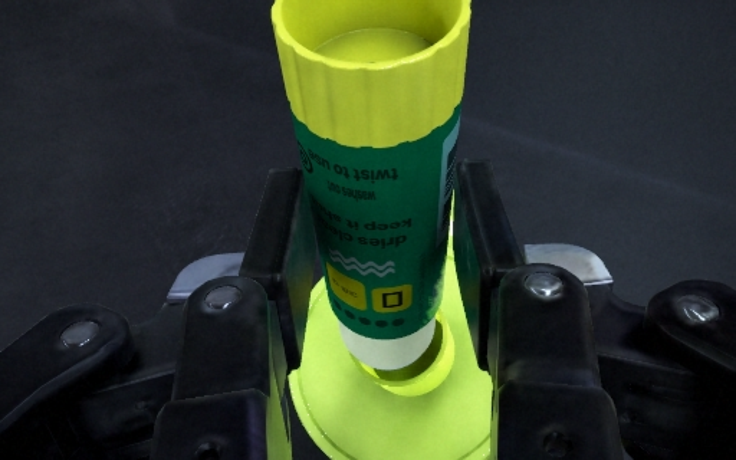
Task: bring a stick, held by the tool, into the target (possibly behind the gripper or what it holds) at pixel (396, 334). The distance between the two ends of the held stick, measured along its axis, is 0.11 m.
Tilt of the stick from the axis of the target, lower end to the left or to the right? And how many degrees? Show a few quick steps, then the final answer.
Lower end at (387, 330)
50 mm back along its center line: (382, 231)
If it were straight, that would be at (346, 285)
The difference has a component of 33.9 px to the right
At about 4.42 px/mm, that's 33.9 / 4.42 = 7.7 mm
Its top leans asin(7.7 / 50) = 9° that way, so its lower end points to the left
Final answer: 9° left
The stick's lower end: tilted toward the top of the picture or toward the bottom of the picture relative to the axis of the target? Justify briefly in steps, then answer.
Lower end at (387, 330)
50 mm back along its center line: (382, 231)
If it were straight, that would be at (346, 285)
The difference has a component of 55.1 px toward the top of the picture
At about 4.29 px/mm, that's 55.1 / 4.29 = 12.8 mm
Its top leans asin(12.8 / 50) = 15° that way, so its lower end points toward the bottom of the picture
Final answer: down
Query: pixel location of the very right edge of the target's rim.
(443, 332)
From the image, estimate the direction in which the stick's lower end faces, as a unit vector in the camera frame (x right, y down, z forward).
[0.05, 0.58, 0.81]
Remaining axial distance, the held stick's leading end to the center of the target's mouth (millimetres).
Can't tell exactly when looking along the axis: roughly 0 to 14 mm. A side view would help.
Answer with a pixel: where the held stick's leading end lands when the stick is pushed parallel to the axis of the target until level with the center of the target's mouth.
(391, 335)
